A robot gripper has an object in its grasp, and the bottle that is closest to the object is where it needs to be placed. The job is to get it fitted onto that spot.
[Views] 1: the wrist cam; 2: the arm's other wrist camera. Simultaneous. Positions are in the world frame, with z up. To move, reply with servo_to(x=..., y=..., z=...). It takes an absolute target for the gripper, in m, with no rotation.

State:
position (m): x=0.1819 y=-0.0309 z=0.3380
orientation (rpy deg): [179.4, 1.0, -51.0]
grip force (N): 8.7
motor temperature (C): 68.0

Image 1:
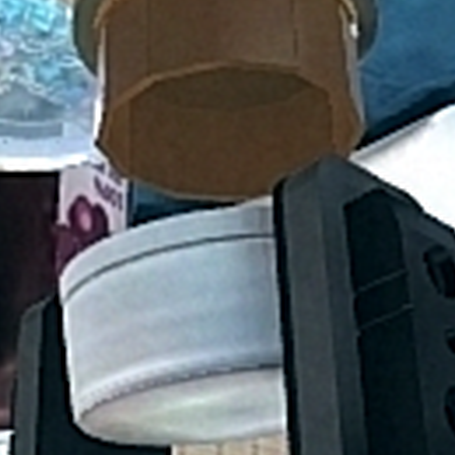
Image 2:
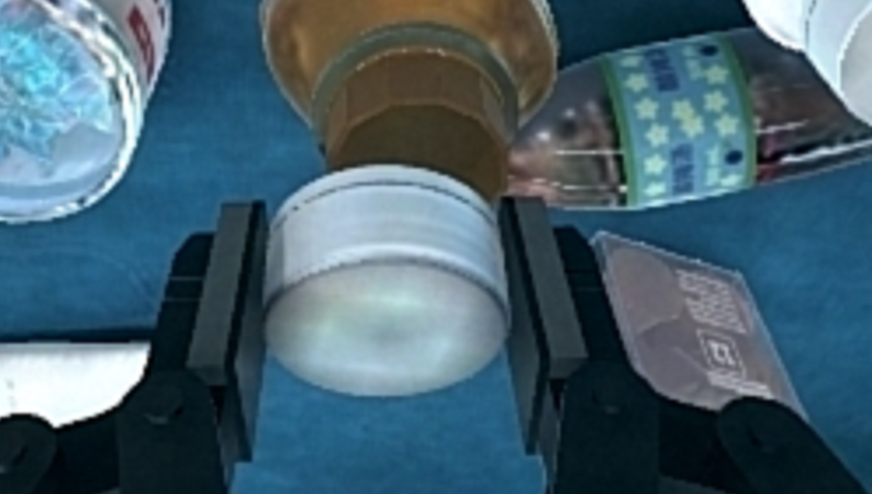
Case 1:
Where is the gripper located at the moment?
x=0.1819 y=-0.0309 z=0.3380
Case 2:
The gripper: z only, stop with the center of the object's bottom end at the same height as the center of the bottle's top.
servo_to(x=0.1819, y=-0.0309, z=0.3227)
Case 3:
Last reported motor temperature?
68.0 C
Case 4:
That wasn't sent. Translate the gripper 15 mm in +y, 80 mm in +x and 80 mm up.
servo_to(x=0.2619, y=-0.0159, z=0.4180)
